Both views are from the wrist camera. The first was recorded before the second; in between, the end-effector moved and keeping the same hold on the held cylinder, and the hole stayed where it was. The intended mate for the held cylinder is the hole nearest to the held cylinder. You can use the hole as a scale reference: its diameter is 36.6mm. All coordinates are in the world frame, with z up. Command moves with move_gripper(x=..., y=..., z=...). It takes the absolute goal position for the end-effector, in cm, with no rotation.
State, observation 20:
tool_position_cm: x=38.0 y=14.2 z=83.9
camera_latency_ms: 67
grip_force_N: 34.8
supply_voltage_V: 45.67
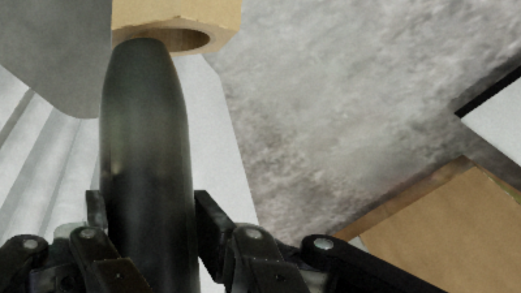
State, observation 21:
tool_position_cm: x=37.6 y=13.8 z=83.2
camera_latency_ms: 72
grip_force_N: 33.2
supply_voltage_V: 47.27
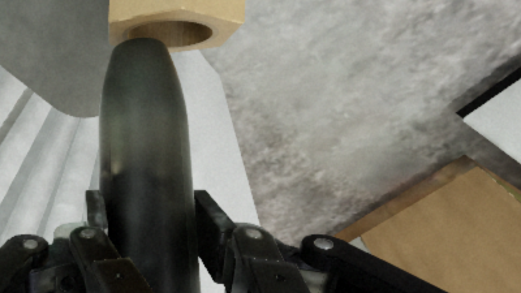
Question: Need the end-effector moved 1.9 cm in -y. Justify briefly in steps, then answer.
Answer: Now at x=37.6 y=13.8 z=83.2
Move by x=0.0 y=-1.9 z=0.0
x: 37.6 + 0.0 = 37.6
y: 13.8 - 1.9 = 11.9
z: 83.2 + 0.0 = 83.2
Final answer: move_gripper(x=37.6, y=11.9, z=83.2)
